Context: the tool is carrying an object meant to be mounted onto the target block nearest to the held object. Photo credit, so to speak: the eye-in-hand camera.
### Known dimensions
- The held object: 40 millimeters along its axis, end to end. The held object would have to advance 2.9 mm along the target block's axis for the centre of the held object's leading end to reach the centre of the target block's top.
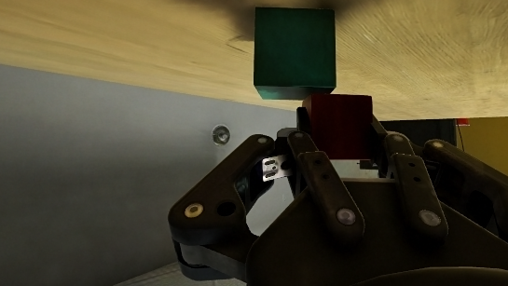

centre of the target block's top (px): [294, 94]
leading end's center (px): [333, 98]
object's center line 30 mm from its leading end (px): [333, 142]
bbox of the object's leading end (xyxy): [301, 92, 372, 103]
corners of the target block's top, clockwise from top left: [252, 86], [337, 88], [324, 100], [261, 99]
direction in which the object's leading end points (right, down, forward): [0.01, -0.99, 0.10]
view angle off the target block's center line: 80 degrees
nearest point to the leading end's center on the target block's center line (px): [294, 98]
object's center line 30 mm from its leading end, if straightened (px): [333, 142]
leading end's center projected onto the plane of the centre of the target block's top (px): [333, 94]

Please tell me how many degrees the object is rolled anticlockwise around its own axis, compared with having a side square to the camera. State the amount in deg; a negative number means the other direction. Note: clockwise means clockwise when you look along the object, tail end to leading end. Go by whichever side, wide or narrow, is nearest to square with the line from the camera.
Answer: -16

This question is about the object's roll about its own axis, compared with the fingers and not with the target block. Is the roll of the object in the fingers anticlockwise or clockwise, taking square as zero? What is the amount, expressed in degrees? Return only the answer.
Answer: clockwise, 6 degrees

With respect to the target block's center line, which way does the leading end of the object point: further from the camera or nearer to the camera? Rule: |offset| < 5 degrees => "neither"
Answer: neither

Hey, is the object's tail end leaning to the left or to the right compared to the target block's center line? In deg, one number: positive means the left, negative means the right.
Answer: 0

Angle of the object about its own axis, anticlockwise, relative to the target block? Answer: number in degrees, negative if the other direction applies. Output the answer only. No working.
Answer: -5

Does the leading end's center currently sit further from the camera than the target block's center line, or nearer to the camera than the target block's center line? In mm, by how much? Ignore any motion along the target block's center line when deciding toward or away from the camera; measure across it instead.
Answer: Unclear from this view: probably between 4.0 mm nearer and 11.0 mm further. I'd look again from closer, or from another side.
